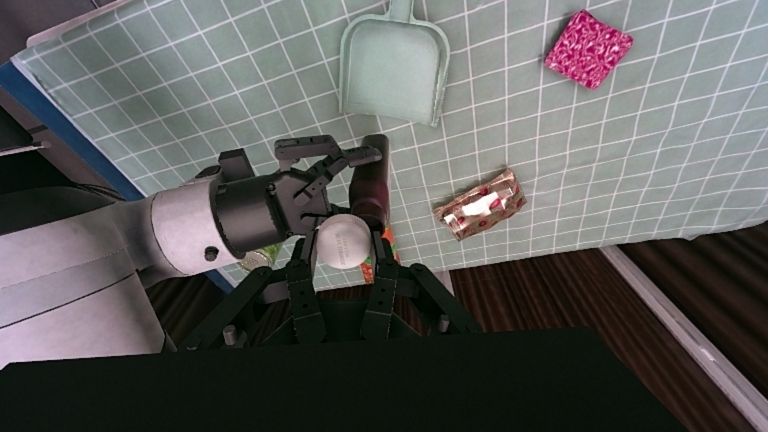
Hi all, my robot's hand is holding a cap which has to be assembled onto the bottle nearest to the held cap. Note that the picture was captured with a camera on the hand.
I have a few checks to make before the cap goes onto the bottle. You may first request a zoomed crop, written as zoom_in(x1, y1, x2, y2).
zoom_in(290, 150, 430, 290)
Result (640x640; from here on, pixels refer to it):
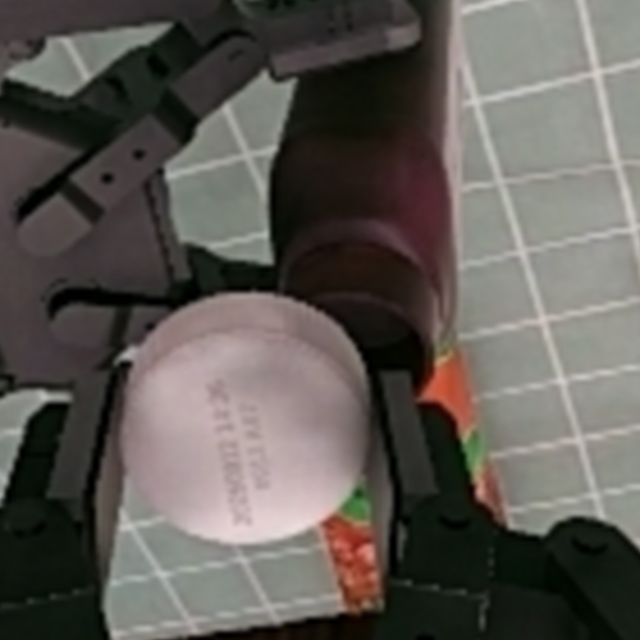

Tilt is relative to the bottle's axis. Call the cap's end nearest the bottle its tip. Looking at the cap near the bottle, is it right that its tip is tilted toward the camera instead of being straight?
No

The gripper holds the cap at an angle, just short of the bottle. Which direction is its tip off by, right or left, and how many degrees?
Left, 6 degrees

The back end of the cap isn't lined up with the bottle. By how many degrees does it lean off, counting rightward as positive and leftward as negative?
+6°

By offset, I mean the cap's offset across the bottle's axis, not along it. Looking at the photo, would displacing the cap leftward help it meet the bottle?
No

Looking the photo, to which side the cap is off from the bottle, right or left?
Left

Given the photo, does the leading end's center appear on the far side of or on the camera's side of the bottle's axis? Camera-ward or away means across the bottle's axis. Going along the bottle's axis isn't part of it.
Camera's side
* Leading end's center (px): (249, 397)
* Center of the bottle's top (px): (351, 358)
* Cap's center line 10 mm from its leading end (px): (248, 429)
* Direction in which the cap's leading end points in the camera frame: [-0.12, -0.46, 0.88]
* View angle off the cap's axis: 32 degrees
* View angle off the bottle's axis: 41 degrees
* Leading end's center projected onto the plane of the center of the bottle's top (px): (274, 280)
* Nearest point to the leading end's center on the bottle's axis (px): (337, 478)
